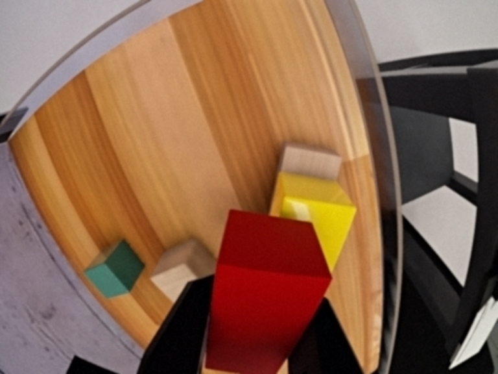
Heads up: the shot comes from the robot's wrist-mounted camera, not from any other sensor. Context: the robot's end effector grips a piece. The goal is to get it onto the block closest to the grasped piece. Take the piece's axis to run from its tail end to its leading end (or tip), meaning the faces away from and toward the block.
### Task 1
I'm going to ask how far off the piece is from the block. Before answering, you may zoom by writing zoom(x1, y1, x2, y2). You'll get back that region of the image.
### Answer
zoom(80, 64, 390, 374)
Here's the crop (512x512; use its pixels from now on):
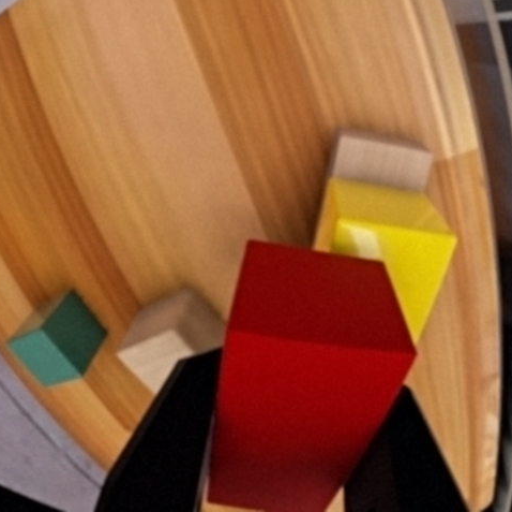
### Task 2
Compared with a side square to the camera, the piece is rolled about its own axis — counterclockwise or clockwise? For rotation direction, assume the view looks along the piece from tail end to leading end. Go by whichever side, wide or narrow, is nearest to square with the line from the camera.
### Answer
clockwise
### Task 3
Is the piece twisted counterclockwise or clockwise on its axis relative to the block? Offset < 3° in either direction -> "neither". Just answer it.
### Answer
neither
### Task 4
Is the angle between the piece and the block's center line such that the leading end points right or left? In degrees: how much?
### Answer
left, 1°
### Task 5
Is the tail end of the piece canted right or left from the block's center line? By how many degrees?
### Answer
right, 1°
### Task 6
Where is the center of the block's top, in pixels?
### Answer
(367, 334)
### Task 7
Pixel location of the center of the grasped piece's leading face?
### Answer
(290, 355)
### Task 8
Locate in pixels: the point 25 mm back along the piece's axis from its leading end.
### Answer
(288, 439)
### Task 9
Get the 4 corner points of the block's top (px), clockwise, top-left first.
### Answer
(336, 217), (460, 237), (385, 411), (289, 403)
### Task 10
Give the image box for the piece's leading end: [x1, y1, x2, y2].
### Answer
[220, 238, 386, 431]
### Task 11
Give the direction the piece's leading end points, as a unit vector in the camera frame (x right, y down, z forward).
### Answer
[0.03, -0.38, 0.93]
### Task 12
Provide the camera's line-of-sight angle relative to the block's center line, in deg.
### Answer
41°
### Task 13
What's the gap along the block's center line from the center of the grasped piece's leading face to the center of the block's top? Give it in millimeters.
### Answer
7.9 mm
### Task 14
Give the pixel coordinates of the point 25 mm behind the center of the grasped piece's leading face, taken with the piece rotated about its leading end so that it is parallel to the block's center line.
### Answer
(286, 439)
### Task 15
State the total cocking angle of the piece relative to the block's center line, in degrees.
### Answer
1°
